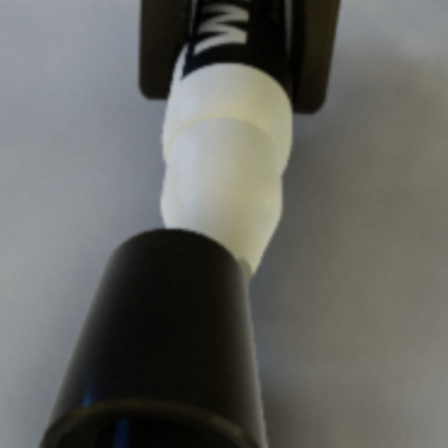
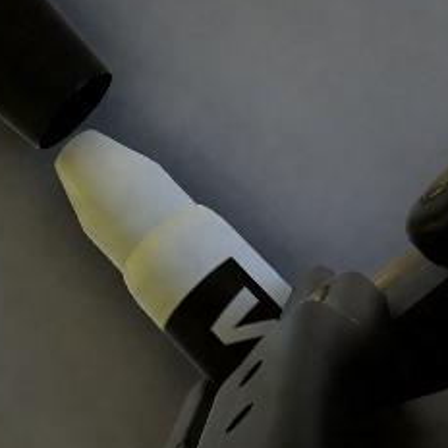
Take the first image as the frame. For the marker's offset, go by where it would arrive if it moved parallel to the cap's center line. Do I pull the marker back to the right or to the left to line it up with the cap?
left
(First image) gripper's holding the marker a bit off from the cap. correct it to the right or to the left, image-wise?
to the left
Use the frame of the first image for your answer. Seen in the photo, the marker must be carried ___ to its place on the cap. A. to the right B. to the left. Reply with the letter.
B
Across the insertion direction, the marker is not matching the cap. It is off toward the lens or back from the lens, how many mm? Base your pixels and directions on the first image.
Back from the lens, 0.7 mm.
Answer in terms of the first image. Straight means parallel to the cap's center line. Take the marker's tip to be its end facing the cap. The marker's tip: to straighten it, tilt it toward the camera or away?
Toward, by 10°.
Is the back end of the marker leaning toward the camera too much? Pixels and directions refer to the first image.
Yes
